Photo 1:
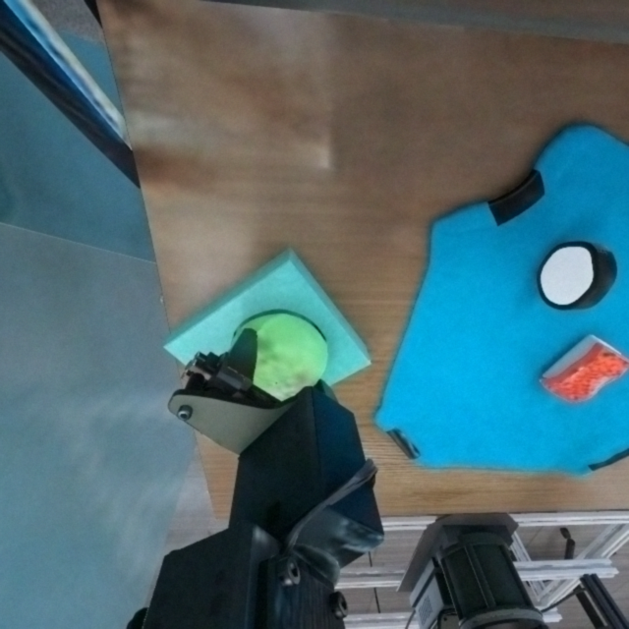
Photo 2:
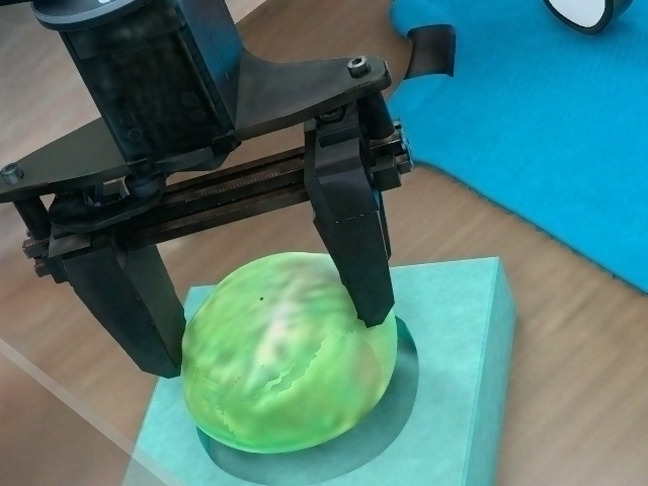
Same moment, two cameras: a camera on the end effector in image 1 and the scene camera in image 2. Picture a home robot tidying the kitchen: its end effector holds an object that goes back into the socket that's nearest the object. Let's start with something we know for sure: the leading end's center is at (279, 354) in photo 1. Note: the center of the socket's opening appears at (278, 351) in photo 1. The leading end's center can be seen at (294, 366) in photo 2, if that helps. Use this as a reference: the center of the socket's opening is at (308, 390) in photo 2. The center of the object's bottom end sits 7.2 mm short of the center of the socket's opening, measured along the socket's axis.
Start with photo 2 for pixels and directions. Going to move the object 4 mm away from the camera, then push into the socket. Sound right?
No. That move goes the wrong way. Move the object 4 mm towards the camera. Then push it straight in.
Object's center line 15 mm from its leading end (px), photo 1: (277, 369)
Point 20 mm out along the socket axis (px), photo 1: (276, 371)
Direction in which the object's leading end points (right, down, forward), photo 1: [-0.02, -0.51, 0.86]
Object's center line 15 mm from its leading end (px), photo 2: (275, 329)
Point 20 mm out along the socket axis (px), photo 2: (284, 341)
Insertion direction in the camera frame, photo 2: [0.31, 0.71, 0.63]
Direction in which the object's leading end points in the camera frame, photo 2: [0.33, 0.70, 0.63]
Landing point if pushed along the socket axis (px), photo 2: (302, 383)
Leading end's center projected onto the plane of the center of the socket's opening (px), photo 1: (279, 347)
